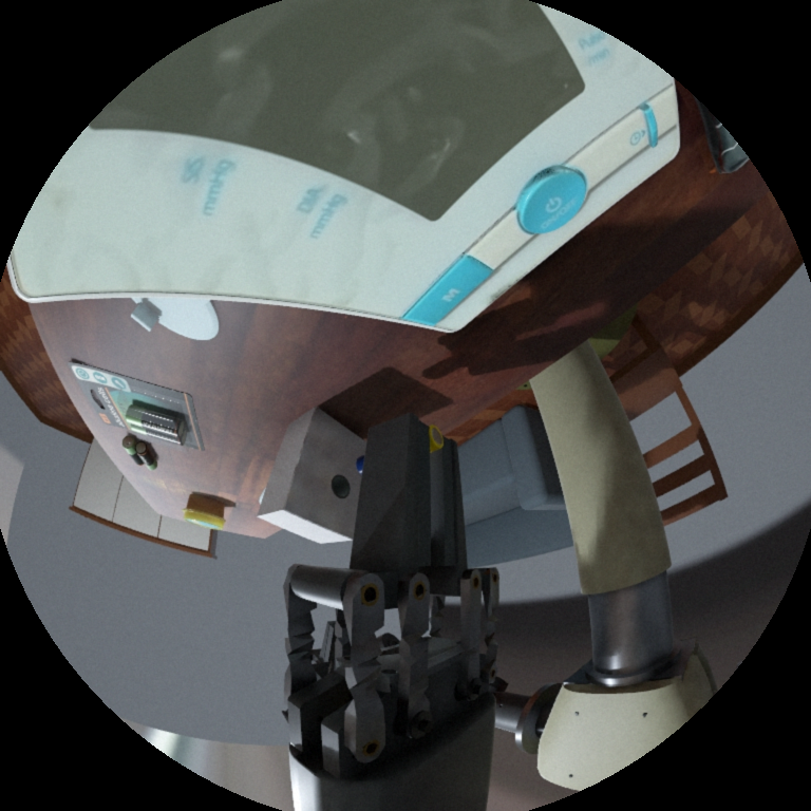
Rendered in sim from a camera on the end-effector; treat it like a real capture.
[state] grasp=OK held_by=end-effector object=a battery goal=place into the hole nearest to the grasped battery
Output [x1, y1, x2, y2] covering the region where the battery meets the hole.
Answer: [270, 420, 380, 530]
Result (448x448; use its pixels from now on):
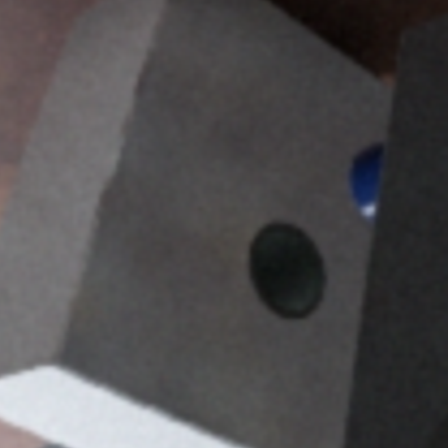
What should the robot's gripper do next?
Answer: Move the battery 0.006 m down in the image and 0.009 m farther from the camera. Then push it straight in.
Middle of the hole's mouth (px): [287, 270]
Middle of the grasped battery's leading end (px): [371, 191]
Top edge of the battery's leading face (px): [357, 154]
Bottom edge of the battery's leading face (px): [385, 229]
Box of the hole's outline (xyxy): [255, 230, 319, 310]
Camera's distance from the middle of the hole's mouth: 17.0 cm
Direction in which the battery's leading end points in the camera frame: [-0.78, 0.40, 0.49]
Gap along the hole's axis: 0.028 m
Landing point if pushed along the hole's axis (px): [228, 243]
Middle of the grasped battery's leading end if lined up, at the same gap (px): [432, 222]
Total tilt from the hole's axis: 1.3°
